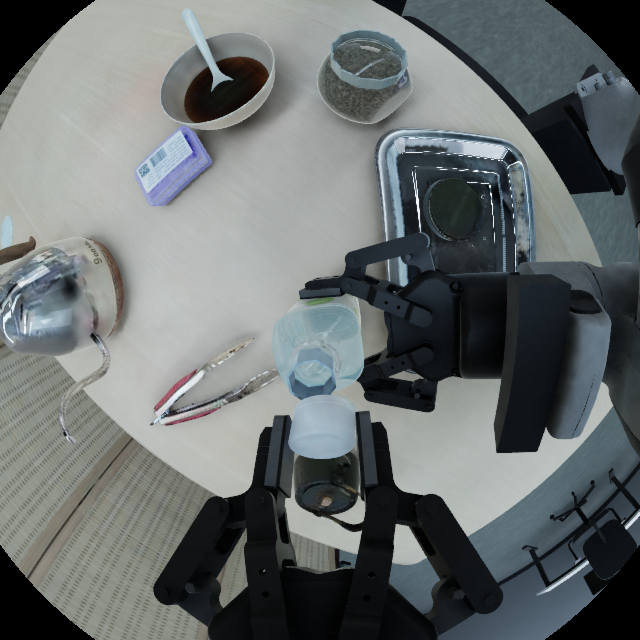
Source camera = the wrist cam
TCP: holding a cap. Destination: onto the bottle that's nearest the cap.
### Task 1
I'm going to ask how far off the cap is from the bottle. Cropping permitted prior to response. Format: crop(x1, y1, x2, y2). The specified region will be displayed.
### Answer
crop(220, 320, 380, 480)
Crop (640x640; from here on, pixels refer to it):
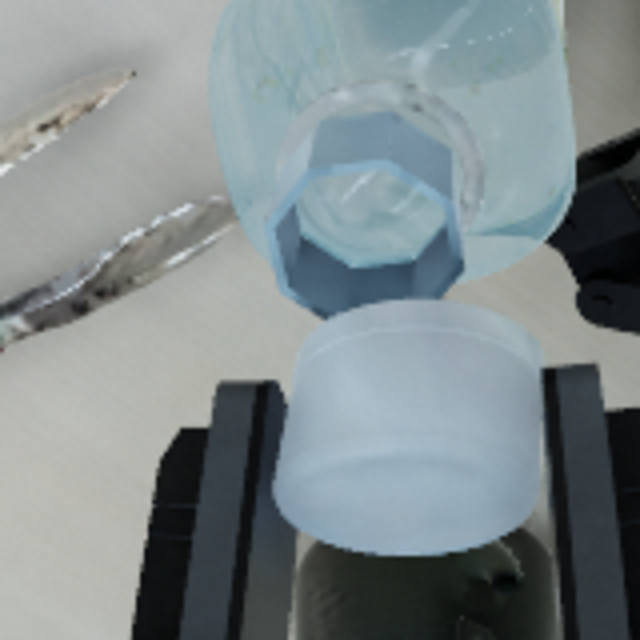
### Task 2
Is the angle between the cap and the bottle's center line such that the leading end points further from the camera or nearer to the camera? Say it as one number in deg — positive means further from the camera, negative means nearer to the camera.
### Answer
-22
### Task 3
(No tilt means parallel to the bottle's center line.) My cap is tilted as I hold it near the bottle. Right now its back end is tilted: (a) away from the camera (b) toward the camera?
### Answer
a
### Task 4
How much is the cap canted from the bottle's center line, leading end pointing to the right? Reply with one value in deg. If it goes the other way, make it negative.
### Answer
-2
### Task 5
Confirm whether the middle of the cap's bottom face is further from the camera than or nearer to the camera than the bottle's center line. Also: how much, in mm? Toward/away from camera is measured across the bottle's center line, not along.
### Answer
further, 10.5 mm
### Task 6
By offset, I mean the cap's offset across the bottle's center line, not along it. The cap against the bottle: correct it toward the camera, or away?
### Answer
toward the camera
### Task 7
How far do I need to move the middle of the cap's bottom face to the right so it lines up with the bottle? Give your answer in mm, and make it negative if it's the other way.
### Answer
-8.2
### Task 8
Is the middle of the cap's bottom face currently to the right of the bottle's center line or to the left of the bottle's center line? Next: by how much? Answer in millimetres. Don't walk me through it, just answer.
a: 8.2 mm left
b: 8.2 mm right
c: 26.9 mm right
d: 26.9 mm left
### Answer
b
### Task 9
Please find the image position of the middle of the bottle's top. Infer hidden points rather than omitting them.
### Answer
(365, 249)
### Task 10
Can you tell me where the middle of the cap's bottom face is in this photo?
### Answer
(420, 369)
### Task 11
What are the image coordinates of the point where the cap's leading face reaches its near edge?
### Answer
(429, 297)
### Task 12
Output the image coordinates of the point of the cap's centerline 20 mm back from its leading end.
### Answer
(419, 509)
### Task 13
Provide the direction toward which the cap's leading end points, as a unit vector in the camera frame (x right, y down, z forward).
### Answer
[0.02, -0.62, 0.79]
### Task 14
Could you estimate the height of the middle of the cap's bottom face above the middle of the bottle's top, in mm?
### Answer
12.4 mm
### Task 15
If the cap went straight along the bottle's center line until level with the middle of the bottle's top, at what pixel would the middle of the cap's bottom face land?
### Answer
(421, 317)
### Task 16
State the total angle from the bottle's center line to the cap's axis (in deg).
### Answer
22°
